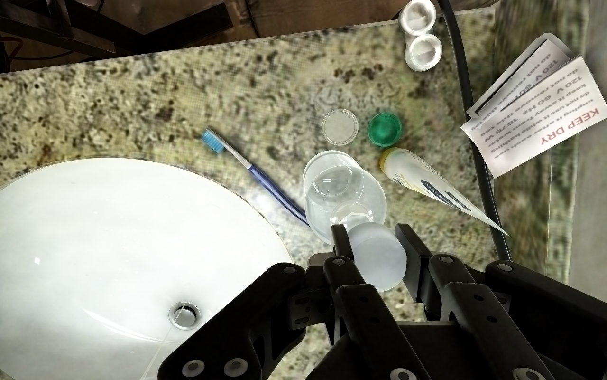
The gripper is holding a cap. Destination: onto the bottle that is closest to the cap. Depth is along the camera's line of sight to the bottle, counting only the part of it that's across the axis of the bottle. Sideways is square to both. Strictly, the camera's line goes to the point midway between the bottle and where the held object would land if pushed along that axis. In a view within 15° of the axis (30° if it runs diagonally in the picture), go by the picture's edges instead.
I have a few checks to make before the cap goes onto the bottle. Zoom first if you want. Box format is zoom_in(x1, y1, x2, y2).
zoom_in(310, 180, 410, 280)
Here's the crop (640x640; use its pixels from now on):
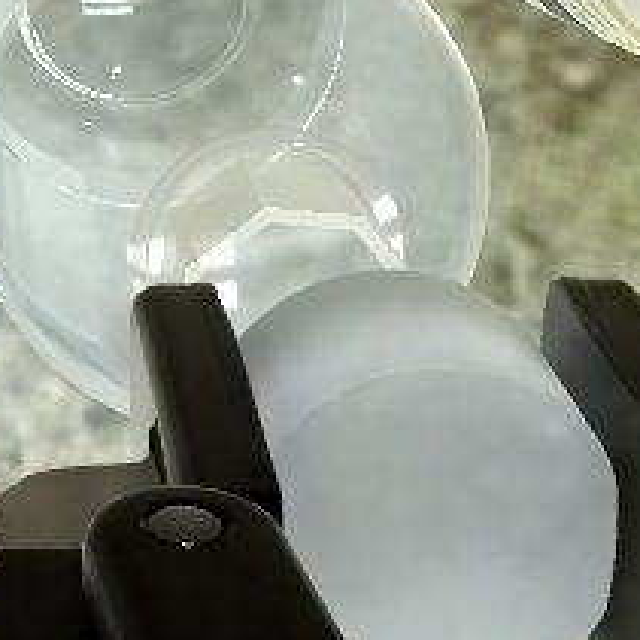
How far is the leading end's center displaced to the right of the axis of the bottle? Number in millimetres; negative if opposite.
2.1
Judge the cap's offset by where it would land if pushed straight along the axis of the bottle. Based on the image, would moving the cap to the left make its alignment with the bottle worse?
No
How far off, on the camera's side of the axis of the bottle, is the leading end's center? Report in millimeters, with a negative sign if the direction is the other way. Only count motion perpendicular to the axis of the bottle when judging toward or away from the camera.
0.2
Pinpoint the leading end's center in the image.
(378, 439)
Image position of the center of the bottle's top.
(297, 325)
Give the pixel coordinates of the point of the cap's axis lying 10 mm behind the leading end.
(405, 497)
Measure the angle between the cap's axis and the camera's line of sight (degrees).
27
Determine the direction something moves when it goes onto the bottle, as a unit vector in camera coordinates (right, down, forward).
[0.00, -0.24, 0.97]
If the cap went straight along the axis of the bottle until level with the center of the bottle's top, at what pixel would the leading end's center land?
(317, 314)
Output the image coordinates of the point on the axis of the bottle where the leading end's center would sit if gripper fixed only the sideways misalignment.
(355, 452)
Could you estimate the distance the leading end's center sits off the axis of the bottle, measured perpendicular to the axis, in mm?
2.1
